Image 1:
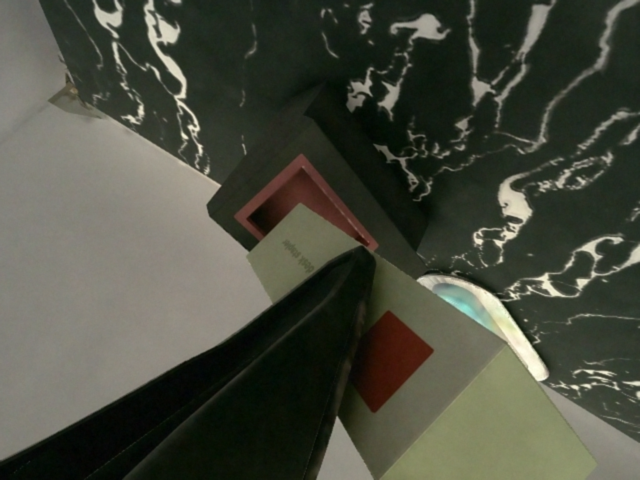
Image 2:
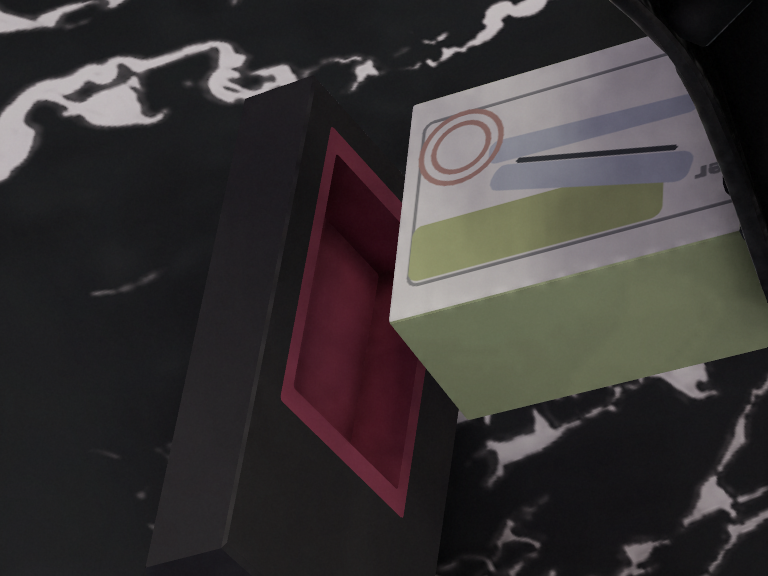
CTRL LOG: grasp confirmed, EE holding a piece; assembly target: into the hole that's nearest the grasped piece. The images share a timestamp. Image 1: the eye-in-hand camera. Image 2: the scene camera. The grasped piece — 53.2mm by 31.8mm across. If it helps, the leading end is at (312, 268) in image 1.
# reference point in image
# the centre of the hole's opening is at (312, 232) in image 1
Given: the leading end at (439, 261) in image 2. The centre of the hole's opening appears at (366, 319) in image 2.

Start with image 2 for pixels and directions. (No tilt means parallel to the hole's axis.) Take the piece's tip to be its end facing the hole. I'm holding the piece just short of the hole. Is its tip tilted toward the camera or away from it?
Toward the camera.

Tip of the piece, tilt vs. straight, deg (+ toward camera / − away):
5°

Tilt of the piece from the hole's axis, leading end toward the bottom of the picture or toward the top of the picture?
Up

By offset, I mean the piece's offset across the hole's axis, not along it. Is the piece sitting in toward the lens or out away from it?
in

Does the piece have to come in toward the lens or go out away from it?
out
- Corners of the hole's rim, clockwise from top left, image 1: (245, 218), (303, 165), (370, 243), (320, 289)
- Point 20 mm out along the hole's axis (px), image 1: (326, 248)
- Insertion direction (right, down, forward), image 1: [-0.33, -0.38, 0.86]
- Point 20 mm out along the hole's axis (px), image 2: (453, 294)
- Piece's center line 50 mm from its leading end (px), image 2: (684, 195)
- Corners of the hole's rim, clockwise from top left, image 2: (336, 152), (433, 258), (397, 490), (293, 387)
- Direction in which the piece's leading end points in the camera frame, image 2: [-0.88, 0.24, 0.41]
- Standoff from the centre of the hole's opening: 23.3 mm
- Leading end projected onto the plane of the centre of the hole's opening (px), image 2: (337, 292)
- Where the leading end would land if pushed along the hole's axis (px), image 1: (297, 247)

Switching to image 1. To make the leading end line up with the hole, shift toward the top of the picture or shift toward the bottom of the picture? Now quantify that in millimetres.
Up, 6.9 mm

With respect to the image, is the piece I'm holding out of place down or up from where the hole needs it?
down
